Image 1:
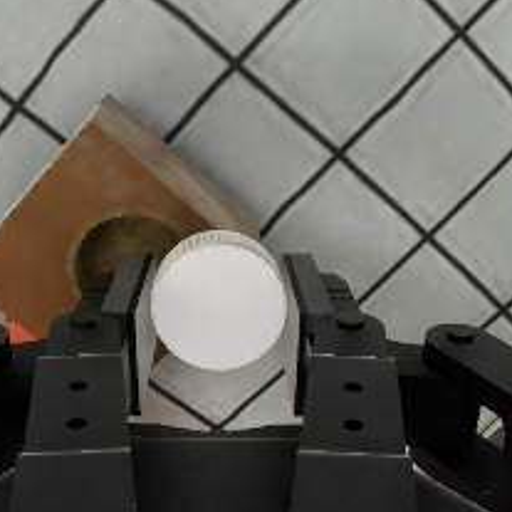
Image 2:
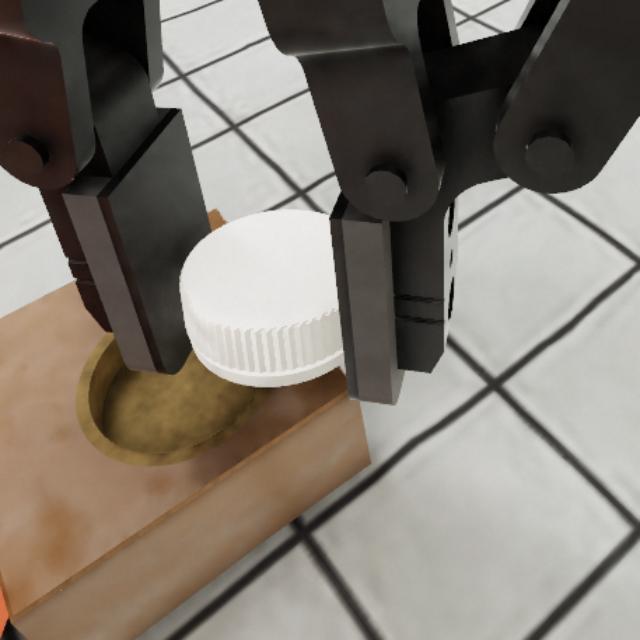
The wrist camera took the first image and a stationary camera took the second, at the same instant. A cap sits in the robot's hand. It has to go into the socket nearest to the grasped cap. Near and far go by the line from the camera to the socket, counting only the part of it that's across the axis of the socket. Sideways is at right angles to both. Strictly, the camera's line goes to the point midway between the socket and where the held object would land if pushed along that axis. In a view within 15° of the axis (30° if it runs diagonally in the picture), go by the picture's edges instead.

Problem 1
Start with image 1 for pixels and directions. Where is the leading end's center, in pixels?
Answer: (218, 292)
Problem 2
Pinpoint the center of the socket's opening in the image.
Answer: (134, 272)
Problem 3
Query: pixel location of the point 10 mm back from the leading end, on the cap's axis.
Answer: (218, 305)
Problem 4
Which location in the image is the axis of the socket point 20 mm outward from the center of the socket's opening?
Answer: (124, 312)
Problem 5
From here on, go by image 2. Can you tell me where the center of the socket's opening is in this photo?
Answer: (178, 369)
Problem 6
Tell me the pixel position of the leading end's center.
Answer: (283, 318)
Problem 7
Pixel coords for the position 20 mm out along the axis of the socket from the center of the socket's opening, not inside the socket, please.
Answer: (147, 298)
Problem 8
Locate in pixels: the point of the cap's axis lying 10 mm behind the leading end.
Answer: (277, 269)
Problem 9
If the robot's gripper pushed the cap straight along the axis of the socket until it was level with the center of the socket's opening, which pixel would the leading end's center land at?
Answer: (297, 370)
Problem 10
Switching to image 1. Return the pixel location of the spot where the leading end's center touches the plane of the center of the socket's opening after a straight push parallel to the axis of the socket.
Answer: (219, 263)
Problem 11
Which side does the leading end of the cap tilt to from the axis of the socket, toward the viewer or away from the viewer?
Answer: away
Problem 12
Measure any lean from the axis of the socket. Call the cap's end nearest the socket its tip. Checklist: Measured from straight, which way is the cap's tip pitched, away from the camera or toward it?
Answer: The tip is pitched 12° away from the camera.
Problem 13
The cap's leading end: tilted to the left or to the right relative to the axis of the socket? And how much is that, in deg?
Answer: 1° right
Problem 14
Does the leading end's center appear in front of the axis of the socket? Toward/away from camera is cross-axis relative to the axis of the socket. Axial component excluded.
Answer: yes
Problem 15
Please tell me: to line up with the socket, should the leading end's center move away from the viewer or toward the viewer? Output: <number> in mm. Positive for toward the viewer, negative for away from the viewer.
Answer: -6
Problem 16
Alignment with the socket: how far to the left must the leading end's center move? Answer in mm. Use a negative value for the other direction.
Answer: 21
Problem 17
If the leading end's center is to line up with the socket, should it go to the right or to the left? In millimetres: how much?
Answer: 21 mm left
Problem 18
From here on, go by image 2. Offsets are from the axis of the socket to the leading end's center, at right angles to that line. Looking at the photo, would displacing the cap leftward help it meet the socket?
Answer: Yes
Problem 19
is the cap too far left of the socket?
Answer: no
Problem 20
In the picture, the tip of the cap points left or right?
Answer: left
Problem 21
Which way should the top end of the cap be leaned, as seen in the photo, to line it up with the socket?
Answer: Left
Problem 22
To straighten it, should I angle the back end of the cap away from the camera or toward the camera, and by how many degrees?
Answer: Toward the camera, 9 degrees
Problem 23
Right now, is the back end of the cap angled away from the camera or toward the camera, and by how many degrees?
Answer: Away from the camera, 9 degrees
